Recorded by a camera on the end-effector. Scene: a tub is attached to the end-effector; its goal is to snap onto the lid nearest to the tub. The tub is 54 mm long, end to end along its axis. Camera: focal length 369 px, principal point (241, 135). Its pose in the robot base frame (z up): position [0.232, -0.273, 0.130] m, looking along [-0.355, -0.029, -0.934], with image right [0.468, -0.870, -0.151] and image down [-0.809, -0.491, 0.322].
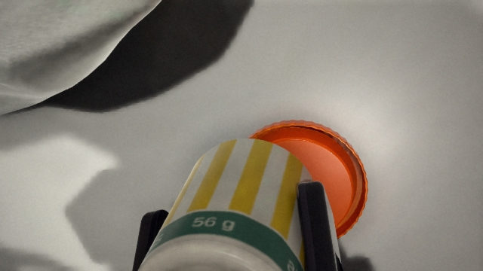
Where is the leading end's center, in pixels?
(250, 201)

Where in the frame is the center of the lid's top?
(294, 192)

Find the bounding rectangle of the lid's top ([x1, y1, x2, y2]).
[238, 138, 354, 241]

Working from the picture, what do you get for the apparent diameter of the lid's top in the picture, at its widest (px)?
117 px

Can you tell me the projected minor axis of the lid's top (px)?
101 px

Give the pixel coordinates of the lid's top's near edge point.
(303, 138)

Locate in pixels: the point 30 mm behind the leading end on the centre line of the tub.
(233, 253)

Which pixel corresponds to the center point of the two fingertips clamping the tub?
(237, 204)

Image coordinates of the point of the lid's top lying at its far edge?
(286, 240)

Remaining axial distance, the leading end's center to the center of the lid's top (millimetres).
8.7 mm

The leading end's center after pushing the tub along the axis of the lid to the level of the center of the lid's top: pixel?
(253, 189)

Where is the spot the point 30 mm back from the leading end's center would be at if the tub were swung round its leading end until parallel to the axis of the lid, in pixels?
(236, 255)

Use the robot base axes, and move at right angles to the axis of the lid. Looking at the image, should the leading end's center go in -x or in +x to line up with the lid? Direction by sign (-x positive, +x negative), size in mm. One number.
-7.3

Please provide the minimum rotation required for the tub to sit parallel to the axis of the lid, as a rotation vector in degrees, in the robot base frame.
[2, 0, 0]

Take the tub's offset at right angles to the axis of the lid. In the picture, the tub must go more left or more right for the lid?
More right

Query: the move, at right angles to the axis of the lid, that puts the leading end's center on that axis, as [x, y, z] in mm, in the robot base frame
[7.3, -13.1, 0.0]

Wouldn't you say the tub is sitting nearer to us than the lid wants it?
No

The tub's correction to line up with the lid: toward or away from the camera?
Toward

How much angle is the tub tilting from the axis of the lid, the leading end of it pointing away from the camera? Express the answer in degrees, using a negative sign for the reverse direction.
0.9

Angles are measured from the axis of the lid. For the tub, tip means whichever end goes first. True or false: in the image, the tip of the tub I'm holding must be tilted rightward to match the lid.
False

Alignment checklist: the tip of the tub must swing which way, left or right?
left

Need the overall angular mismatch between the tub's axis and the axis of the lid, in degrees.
2.0°
